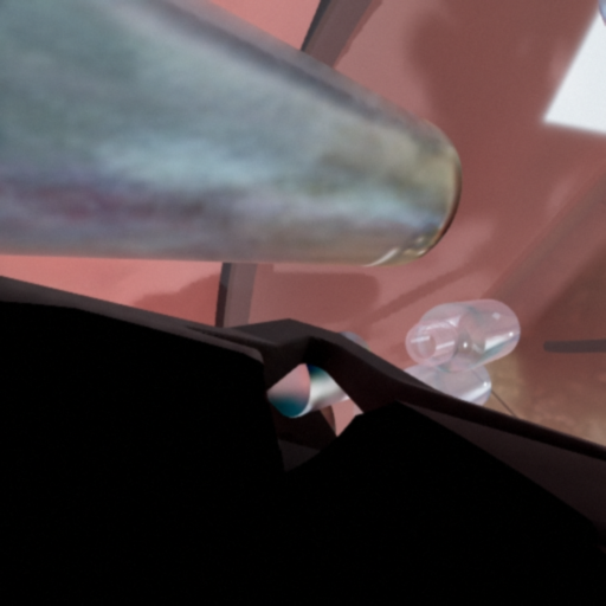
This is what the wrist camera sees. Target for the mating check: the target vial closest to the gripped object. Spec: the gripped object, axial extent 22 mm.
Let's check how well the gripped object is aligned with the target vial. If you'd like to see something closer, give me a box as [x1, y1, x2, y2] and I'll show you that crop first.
[260, 270, 480, 490]
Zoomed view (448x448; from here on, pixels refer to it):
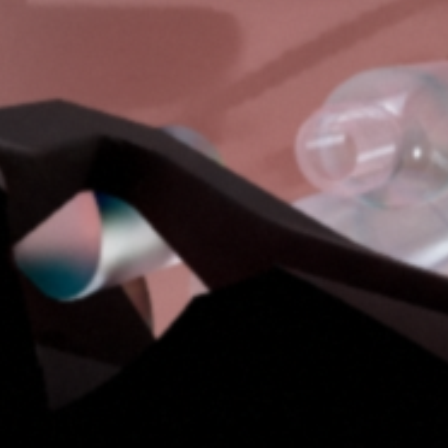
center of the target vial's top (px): (330, 152)
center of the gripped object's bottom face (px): (179, 190)
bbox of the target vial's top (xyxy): [294, 111, 369, 193]
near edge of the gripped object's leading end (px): (230, 178)
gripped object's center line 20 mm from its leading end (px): (60, 220)
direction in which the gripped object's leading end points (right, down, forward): [0.72, -0.05, 0.69]
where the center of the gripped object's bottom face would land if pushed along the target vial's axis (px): (303, 160)
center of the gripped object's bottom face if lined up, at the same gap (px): (208, 182)
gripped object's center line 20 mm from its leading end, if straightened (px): (61, 219)

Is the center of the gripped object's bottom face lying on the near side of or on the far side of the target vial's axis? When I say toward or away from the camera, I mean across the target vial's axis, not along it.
far side

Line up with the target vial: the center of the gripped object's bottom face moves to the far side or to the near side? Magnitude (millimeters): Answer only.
near side, 4.8 mm

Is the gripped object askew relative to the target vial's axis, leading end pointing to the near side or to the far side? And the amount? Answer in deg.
near side, 1 degree

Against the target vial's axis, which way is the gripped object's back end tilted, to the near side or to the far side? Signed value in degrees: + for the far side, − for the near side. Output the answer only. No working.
1
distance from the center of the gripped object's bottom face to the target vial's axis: 4.8 mm
